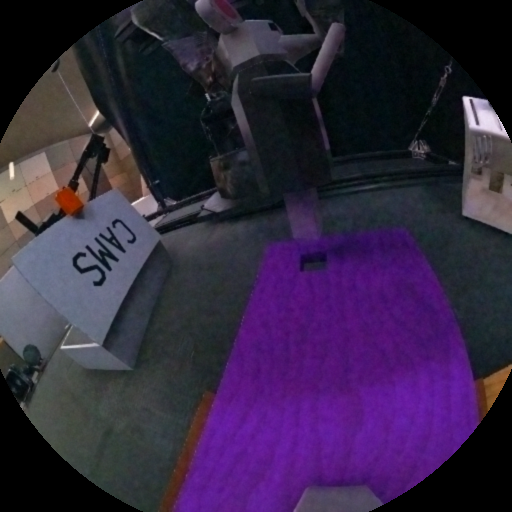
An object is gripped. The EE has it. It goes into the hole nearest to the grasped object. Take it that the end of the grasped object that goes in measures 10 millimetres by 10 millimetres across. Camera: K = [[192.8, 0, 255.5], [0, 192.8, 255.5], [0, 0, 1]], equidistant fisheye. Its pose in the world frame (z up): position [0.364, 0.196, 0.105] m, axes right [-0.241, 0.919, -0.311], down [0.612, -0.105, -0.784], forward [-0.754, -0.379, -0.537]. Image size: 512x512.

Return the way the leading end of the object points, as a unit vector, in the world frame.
[0.07, 0.00, -1.00]

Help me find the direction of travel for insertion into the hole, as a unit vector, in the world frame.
[0.00, 0.00, -1.00]

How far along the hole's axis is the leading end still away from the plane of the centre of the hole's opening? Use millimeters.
9.2 mm

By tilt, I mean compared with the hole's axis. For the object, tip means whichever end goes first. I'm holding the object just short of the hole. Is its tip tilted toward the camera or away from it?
Toward the camera.

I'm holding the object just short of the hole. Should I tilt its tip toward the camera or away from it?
Away from the camera.

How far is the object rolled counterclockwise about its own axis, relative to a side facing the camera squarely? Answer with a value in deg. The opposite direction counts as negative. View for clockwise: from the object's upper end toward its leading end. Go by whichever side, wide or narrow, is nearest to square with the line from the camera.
-18.6

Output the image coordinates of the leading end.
(310, 240)

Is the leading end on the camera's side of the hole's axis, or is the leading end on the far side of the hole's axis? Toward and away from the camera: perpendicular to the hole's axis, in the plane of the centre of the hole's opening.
far side

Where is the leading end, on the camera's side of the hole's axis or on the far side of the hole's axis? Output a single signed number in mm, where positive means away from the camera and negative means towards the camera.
1.5

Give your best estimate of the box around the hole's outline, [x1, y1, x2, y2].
[299, 250, 328, 270]

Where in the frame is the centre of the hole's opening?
(314, 260)

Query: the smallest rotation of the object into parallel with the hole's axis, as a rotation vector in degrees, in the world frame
[0, 4, 0]

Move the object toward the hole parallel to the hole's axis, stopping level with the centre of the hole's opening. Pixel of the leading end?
(313, 258)

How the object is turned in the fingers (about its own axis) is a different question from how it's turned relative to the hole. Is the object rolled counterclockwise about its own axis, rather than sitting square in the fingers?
no

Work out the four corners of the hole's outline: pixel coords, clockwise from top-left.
(301, 253), (327, 250), (328, 268), (299, 270)

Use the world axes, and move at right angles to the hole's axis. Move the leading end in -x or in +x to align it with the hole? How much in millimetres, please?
+x, 1.5 mm

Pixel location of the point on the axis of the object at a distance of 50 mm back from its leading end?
(278, 112)

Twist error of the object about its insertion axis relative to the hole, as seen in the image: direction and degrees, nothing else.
clockwise 12.2°

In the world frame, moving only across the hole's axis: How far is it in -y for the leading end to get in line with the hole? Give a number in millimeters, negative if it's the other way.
-0.3

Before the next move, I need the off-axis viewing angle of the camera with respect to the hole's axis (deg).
51.5°
